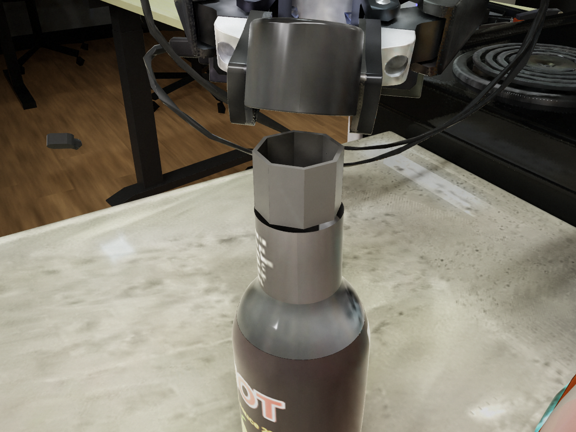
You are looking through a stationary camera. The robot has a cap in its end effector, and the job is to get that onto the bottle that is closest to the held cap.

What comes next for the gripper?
Swing the cap's rear end 5° left and 18° toward the camera, pivoting on its bottom. Then guide it straight on.
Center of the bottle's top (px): (298, 148)
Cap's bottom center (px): (300, 110)
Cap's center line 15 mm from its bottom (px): (304, 58)
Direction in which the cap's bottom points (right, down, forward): [-0.09, 0.97, 0.24]
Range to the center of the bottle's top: 17.3 cm
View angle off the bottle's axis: 65°
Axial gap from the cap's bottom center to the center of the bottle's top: 12 mm
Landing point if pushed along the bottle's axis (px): (299, 148)
